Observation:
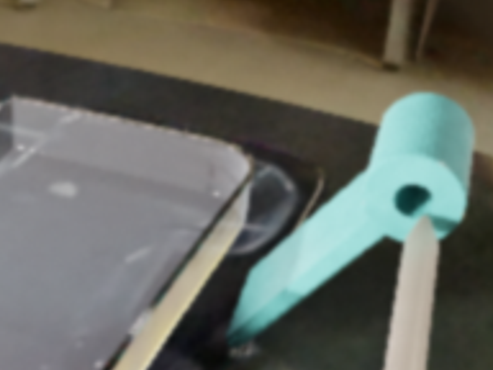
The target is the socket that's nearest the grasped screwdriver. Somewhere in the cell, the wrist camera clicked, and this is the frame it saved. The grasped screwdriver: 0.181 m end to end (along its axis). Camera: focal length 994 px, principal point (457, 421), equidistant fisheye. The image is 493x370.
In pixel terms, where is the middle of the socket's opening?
(413, 201)

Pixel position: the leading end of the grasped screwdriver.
(425, 218)

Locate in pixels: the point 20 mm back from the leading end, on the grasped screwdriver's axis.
(414, 288)

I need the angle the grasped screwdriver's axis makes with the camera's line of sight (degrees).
32.1

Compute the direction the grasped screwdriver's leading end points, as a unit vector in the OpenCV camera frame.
[0.06, -0.69, 0.73]

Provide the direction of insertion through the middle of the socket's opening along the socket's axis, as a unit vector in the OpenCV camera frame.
[0.07, -0.71, 0.70]

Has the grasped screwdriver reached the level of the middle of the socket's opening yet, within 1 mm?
Yes

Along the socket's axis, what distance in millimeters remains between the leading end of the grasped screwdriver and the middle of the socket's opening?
1 mm

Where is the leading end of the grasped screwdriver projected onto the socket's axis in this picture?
(413, 203)

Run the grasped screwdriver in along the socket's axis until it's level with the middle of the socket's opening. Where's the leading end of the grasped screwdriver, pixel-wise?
(425, 216)

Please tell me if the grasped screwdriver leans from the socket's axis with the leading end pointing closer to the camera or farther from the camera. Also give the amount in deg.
1.8° farther

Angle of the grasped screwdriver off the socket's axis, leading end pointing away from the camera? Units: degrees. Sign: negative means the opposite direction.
1.8

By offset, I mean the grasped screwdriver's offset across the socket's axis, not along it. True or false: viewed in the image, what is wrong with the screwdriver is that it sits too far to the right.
True

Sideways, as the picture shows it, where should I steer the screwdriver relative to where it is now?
Further left

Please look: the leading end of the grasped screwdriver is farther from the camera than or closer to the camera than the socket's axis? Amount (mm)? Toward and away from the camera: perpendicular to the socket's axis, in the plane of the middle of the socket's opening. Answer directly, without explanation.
3 mm farther
